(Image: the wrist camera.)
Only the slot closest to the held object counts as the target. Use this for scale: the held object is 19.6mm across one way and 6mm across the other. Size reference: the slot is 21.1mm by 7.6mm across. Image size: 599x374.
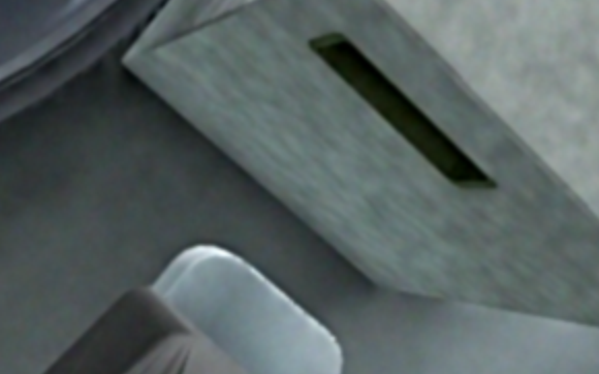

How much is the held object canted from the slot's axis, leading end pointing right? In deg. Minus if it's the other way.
1.8
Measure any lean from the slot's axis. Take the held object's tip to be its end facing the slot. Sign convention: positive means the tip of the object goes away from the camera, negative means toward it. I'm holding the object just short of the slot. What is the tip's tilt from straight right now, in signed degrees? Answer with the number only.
-4.0
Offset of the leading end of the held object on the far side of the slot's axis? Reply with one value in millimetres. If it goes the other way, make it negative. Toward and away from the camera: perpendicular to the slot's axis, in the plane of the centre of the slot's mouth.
0
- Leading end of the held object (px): (279, 293)
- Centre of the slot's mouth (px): (402, 115)
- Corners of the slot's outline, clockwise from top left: (313, 49), (347, 39), (491, 181), (451, 181)
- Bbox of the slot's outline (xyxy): [313, 39, 491, 181]
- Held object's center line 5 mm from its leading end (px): (247, 334)
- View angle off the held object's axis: 84.6°
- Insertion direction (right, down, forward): [0.58, -0.80, 0.19]
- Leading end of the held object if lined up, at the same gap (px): (275, 291)
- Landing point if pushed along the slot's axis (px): (406, 116)
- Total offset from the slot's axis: 1 mm
